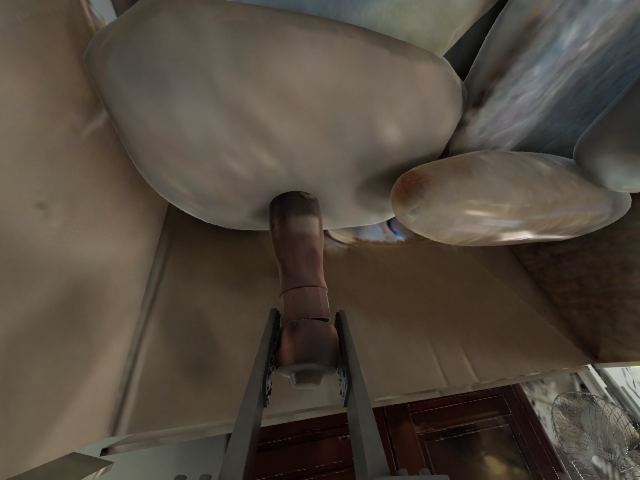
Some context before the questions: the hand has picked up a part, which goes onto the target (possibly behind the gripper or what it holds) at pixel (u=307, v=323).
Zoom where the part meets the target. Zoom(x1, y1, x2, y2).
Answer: zoom(240, 270, 370, 400)
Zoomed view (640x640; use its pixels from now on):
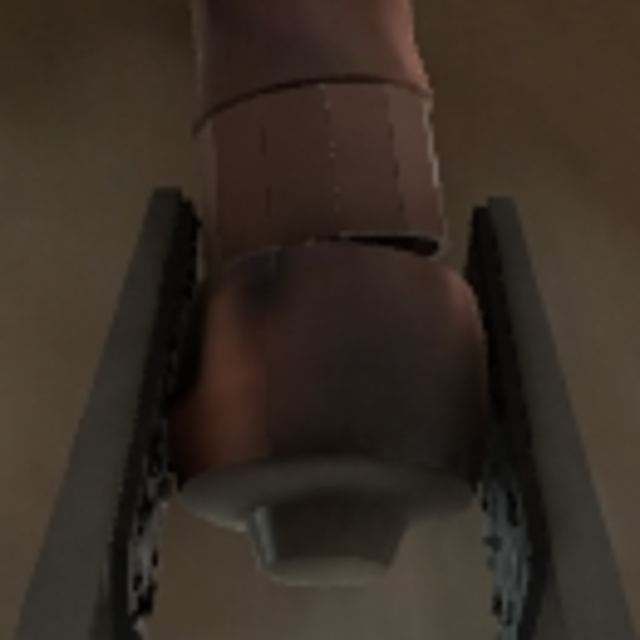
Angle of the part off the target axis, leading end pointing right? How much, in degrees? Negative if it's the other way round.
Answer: 8.1
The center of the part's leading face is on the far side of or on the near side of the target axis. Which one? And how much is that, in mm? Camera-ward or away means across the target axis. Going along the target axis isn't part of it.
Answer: Can't tell exactly from this view: probably between 10.0 mm to the near side and 5.0 mm to the far side. A closer look or another angle would help.
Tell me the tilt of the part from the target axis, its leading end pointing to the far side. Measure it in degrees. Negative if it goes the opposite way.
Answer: 13.4
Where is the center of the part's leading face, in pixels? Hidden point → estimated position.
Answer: [333, 306]
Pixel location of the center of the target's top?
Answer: [330, 264]
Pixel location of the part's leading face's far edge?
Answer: [335, 360]
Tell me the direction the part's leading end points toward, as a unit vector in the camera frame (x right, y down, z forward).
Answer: [-0.01, -0.70, 0.71]
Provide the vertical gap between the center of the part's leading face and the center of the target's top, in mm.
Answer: 5.9 mm
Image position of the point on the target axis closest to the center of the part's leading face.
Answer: [335, 309]
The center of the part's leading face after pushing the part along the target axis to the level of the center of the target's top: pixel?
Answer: [328, 261]
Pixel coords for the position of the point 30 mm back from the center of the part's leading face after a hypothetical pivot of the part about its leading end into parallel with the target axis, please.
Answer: [362, 570]
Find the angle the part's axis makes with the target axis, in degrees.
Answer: 15.6 degrees
